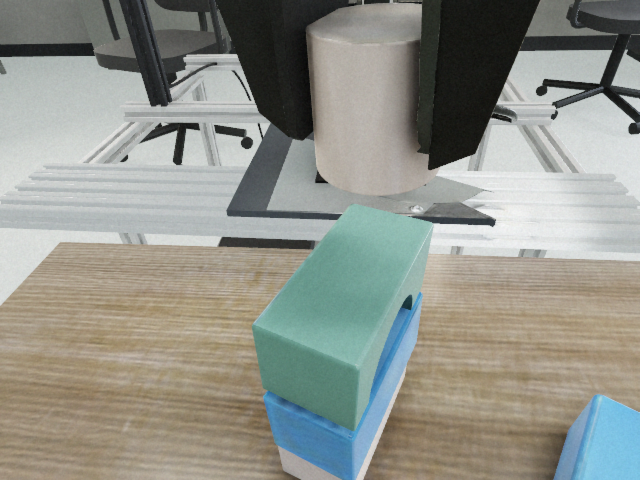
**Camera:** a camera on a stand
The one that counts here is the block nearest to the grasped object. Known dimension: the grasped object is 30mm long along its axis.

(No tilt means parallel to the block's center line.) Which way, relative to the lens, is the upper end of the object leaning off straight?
Toward the lens
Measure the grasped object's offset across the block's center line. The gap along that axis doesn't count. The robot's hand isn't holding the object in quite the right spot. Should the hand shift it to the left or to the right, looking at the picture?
It should shift it to the left.
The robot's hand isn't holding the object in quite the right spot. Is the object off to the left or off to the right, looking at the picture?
It's off to the right.
